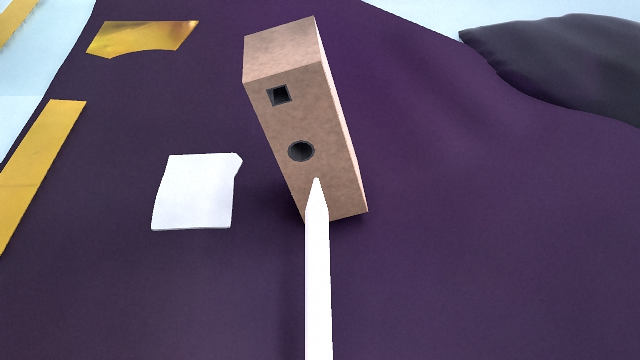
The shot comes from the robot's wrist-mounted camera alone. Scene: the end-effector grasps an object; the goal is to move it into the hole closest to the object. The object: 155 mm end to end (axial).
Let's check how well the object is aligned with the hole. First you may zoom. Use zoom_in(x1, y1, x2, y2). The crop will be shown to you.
zoom_in(220, 120, 370, 270)
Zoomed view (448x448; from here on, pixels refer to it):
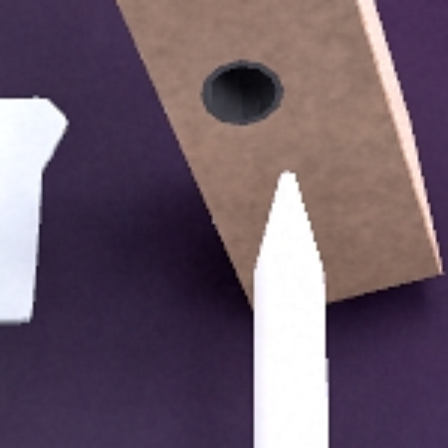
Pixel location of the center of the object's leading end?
(287, 173)
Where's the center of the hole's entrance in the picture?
(242, 93)
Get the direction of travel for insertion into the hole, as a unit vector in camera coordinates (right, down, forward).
[-0.09, -0.67, 0.74]
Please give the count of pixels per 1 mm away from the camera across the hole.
5.4
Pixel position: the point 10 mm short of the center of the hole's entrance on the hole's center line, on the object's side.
(246, 138)
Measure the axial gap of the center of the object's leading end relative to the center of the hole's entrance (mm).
25.0 mm
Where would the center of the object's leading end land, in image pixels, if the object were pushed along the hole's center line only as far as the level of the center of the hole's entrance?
(273, 56)
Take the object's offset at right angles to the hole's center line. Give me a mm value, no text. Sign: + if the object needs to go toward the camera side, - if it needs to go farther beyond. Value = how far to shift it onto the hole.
-6.1
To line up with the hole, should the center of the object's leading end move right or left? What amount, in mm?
Left, 5.0 mm
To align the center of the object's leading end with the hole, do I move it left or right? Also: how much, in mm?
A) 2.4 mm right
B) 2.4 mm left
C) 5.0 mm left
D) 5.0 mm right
C
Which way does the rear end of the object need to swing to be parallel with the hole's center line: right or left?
Right
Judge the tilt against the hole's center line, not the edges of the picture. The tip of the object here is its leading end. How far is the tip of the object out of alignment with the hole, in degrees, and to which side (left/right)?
5 degrees, right
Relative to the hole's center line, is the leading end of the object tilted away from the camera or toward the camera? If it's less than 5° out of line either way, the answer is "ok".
Toward
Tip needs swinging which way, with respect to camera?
Away from the camera.
